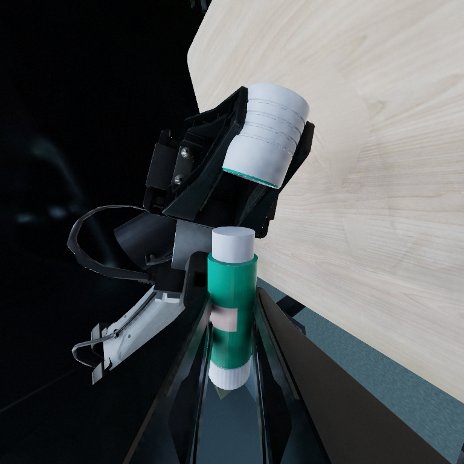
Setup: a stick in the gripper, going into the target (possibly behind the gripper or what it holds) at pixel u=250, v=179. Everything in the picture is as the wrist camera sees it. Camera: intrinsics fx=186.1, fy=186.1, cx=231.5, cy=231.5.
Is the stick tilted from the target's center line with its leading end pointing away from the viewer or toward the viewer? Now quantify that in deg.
1° away
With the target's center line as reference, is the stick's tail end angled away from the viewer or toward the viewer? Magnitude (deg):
1° toward
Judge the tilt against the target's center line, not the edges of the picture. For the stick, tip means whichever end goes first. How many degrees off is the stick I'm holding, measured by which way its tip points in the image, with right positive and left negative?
-17°
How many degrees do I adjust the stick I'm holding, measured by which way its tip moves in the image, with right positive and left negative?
17°
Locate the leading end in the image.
(233,230)
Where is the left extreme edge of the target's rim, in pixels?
(225,171)
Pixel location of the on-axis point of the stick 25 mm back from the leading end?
(232,279)
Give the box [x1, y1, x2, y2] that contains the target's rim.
[225, 171, 275, 188]
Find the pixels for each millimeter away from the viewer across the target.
0.1
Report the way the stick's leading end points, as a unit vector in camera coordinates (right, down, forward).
[0.03, -0.97, -0.23]
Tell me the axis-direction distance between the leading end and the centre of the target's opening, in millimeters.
24
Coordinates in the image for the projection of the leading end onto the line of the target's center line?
(232,232)
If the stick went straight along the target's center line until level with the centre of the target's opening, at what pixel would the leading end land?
(251,180)
